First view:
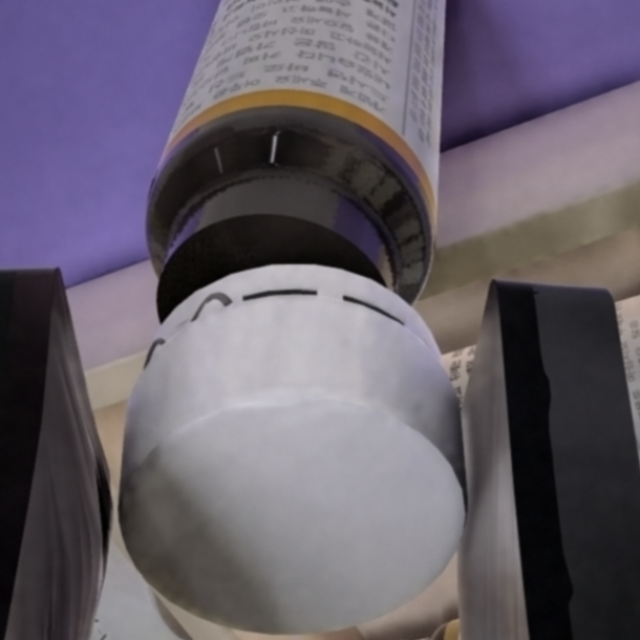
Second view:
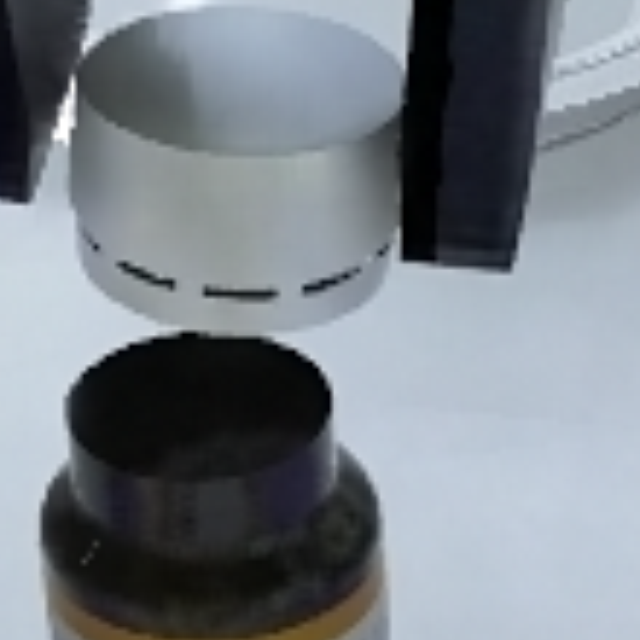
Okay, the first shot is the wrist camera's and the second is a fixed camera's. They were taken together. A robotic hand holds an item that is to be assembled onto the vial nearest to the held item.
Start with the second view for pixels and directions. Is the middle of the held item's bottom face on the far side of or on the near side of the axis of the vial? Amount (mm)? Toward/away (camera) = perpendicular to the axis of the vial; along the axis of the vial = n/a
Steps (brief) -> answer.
The second view: leading end at (231, 251), vial at (197, 401)
The first view: leading end at (295, 384), vial at (275, 314)
Let g be the gap along the axis, d the offset away from the second view's camera, and s the offset to the right in the second view
s ≈ 3.2 mm
In the second view it looks 9.8 mm out along the axis: 0.83 g + 0.56 d - 0.01 s = 9.8
In the first view it looks 4.5 mm out along the axis: 0.61 g - 0.74 d - 0.29 s = 4.5
Solving: g = 10.8 mm, d = 1.6 mm
Answer: far side, 1.6 mm
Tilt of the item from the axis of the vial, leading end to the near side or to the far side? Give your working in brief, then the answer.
If it were straight, the item would be seen about 60° from end-on
It's seen about 58° from end-on
Its rear end leans 60 - 58 = 2° to the near side, so its leading end points to the far side
Answer: far side
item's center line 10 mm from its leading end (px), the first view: (295, 487)
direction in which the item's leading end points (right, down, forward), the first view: [-0.09, -0.61, 0.79]
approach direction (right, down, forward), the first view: [0.02, -0.60, 0.80]
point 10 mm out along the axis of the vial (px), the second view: (185, 277)
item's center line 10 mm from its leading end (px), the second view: (238, 121)
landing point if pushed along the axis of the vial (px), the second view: (242, 385)
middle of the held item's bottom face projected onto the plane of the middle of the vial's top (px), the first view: (311, 293)
